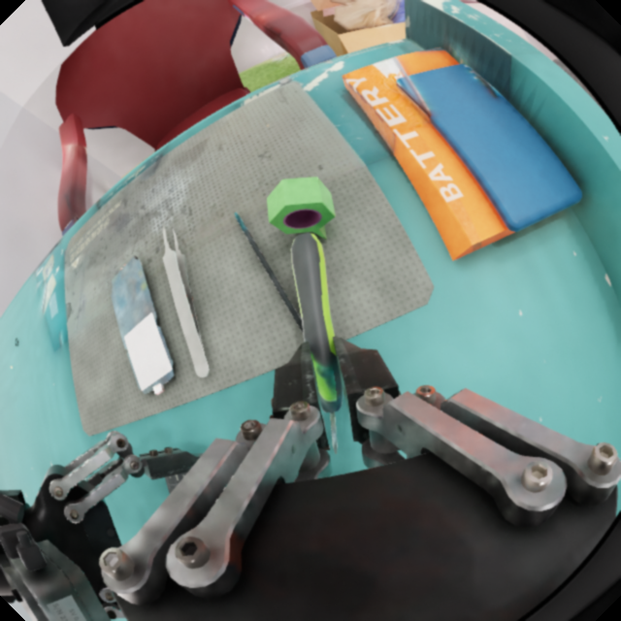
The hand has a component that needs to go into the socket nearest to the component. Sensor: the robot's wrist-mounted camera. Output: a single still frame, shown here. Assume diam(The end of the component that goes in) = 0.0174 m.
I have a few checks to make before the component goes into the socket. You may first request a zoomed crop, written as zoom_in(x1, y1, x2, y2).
zoom_in(230, 180, 400, 350)
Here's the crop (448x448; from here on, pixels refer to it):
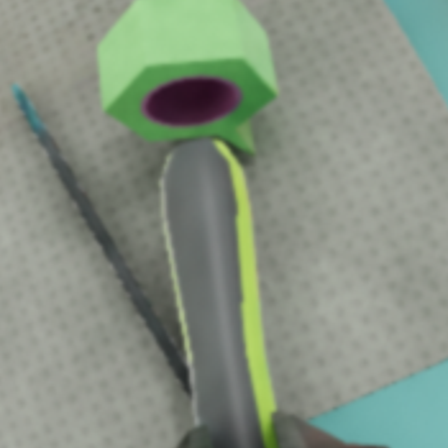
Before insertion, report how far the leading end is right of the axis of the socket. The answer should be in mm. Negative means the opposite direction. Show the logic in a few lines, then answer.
Leading end at x=197, y=148, socket at x=191, y=102
Gap along the axis ≈ 13.1 mm
Pushed straight in, it lands at x=189, y=94
Its miss has a component of 0.6 px left
Scale that way ≈ 4.64 px/mm
Offset = 0.6 / 4.64 = 0.1 mm
=> -0.1
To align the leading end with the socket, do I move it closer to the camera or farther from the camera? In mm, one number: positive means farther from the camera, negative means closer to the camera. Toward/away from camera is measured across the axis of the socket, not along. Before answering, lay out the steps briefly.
Leading end at x=197, y=148, socket at x=191, y=102
Gap along the axis ≈ 13.1 mm
Pushed straight in, it lands at x=189, y=94
Its miss has a component of 8.0 px closer to the camera
Scale that way ≈ 2.3 px/mm
Offset = 8.0 / 2.3 = 3.5 mm
=> 3.5
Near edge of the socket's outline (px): x=188, y=79
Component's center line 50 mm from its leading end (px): x=232, y=386
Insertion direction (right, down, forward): [-0.13, -0.97, 0.21]
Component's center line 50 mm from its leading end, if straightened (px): x=230, y=386
